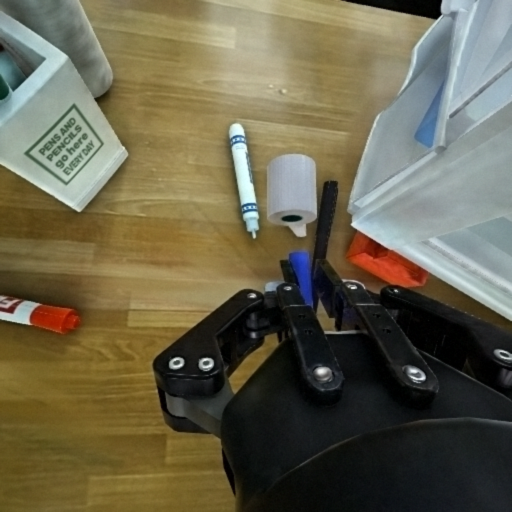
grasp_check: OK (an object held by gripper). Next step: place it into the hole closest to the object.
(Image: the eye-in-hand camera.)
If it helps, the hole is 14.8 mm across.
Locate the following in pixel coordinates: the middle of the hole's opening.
[291, 218]
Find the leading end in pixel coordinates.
[298, 253]
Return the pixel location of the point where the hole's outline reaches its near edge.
[291, 215]
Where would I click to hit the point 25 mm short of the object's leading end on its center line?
[301, 289]
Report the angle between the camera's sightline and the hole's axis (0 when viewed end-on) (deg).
71.7°
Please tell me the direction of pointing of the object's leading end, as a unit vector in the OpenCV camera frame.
[-0.04, -0.98, 0.20]
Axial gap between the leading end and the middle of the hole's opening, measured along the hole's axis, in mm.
27.5 mm
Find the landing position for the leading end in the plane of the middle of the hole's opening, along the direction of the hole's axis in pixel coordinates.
[297, 215]
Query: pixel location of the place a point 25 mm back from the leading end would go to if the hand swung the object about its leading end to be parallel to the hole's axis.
[299, 290]
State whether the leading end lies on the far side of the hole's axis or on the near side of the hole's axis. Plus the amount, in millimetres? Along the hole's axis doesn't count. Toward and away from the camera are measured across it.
Unclear from this view: somewhere between 9.0 mm to the near side and 1.0 mm to the far side. A closer look or another angle would help.
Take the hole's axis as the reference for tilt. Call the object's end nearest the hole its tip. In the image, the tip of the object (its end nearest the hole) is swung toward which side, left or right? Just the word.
left
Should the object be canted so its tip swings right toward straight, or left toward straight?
Right
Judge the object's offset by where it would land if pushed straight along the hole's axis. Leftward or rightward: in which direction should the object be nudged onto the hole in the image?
Leftward
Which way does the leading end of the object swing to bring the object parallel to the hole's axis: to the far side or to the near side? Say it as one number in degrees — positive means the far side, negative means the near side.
-0.9
